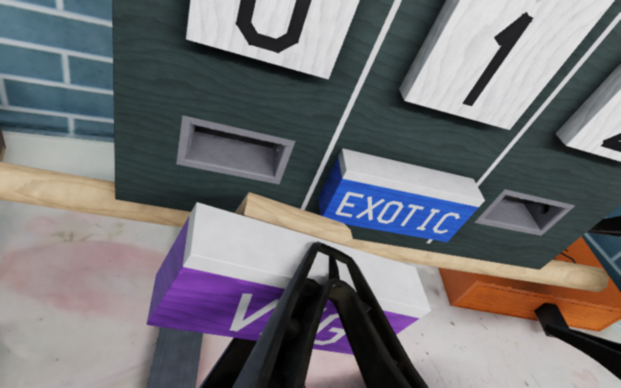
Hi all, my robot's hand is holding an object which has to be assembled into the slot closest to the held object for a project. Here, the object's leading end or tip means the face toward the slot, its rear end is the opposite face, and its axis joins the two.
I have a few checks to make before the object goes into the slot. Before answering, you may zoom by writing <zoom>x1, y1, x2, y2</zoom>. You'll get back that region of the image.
<zoom>110, 0, 490, 380</zoom>
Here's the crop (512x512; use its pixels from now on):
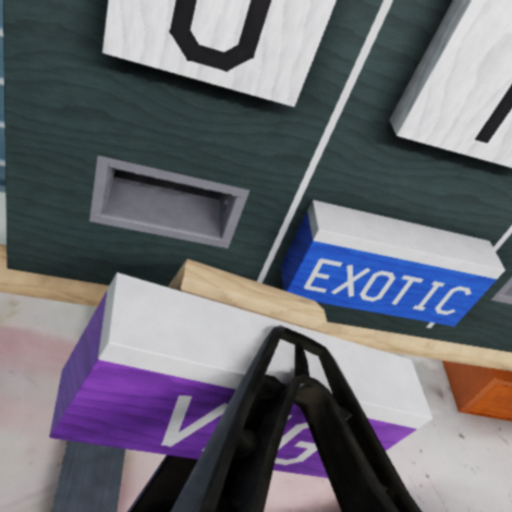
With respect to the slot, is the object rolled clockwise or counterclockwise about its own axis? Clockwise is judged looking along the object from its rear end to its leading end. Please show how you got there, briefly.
Across its leading end, its midline runs from (171, 277) to (300, 317)
Matched to the slot, that would run from (166, 289) to (308, 307)
So it's rolled about 13° clockwise
=> Clockwise
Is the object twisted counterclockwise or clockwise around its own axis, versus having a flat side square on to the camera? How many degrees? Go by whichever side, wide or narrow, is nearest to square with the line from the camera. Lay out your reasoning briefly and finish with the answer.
Across its leading end, its midline runs from (171, 277) to (300, 317)
Square to the camera, that would run from (165, 306) to (313, 291)
So it's rolled about 33° clockwise
=> 33° clockwise
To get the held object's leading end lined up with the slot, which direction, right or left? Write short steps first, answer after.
Leading end at (240, 298), slot at (168, 205)
Gap along the axis ≈ 53.6 mm
Pushed straight in, it lands at (236, 177)
Its miss has a component of 66.1 px right
Scale that way ≈ 2.99 px/mm
Offset = 66.1 / 2.99 = 22.1 mm
=> Left
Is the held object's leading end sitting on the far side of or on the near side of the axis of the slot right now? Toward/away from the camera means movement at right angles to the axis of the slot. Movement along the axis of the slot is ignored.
Near side
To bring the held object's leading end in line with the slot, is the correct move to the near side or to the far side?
Far side
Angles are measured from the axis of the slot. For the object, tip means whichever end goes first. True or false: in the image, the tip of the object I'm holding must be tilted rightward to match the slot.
True
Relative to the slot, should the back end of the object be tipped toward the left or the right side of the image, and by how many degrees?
Toward the left side, 3 degrees
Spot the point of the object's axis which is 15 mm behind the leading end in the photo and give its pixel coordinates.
(244, 346)
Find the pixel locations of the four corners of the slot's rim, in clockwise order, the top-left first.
(109, 167), (235, 196), (220, 238), (102, 215)
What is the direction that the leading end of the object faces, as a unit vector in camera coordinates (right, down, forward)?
[-0.12, -0.70, 0.70]
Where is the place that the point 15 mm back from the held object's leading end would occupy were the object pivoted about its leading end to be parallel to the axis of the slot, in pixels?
(241, 346)
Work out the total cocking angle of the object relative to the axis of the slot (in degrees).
3
